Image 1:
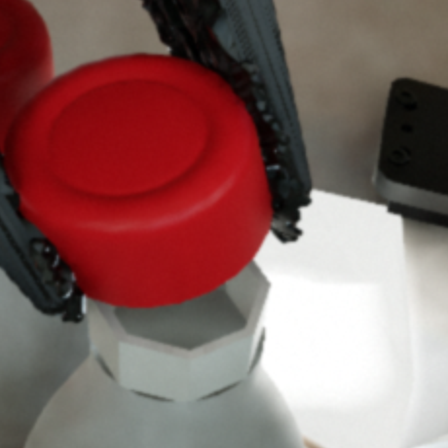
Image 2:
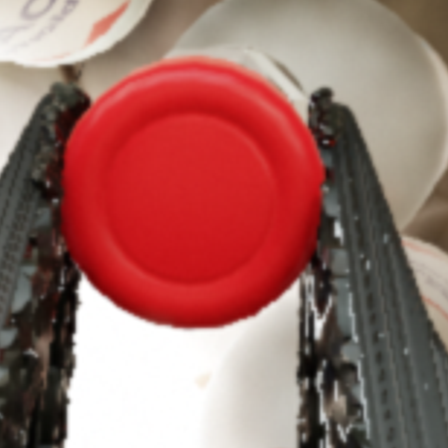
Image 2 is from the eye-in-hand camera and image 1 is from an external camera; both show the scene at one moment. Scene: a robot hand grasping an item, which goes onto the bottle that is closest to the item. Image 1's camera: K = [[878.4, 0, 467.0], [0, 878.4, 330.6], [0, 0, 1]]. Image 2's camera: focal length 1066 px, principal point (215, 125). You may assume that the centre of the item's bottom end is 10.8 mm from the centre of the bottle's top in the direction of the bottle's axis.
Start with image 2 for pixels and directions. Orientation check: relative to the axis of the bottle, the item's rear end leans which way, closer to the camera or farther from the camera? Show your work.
Leading end at (194, 181)
10 mm back along its center line: (191, 194)
If it were straight, that would be at (169, 188)
The difference has a component of 20.3 px closer to the camera
At about 8.84 px/mm, that's 20.3 / 8.84 = 2.3 mm
Its rear end leans asin(2.3 / 10) = 13° that way, so its leading end points farther from the camera
So: closer
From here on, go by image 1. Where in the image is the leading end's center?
(158, 212)
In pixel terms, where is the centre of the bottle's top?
(182, 286)
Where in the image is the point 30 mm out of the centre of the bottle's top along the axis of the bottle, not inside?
(193, 120)
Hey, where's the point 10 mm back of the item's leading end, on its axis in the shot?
(137, 159)
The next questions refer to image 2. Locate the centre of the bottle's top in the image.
(207, 137)
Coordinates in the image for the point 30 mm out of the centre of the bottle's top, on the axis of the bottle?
(129, 147)
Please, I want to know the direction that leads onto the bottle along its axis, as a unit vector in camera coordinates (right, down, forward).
[0.25, -0.02, 0.97]
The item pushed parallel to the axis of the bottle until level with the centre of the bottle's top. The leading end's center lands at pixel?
(217, 174)
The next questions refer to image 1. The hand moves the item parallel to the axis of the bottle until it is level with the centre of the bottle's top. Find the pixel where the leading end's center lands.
(156, 265)
